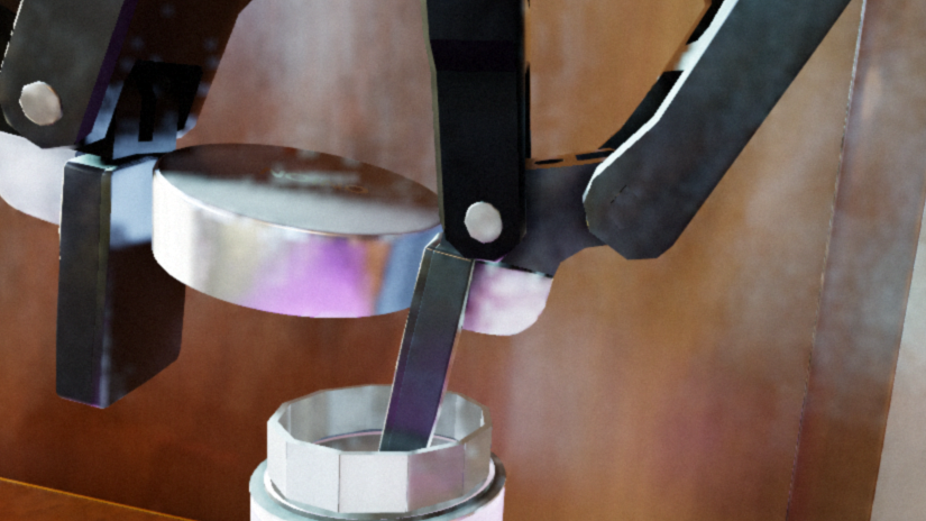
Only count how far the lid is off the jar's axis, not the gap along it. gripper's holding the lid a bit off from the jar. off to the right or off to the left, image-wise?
to the left

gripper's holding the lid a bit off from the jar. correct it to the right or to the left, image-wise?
to the right

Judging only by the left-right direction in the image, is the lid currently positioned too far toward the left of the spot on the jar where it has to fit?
Yes

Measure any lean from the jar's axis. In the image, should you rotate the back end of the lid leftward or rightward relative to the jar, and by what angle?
Leftward, 6°

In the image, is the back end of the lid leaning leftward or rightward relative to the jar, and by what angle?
Rightward, 6°

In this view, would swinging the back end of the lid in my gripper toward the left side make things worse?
No

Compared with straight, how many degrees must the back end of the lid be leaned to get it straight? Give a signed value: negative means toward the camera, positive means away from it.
+17°

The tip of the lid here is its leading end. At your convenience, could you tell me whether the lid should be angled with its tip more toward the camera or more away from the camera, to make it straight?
Toward

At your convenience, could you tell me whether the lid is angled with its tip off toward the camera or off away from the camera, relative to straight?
Away
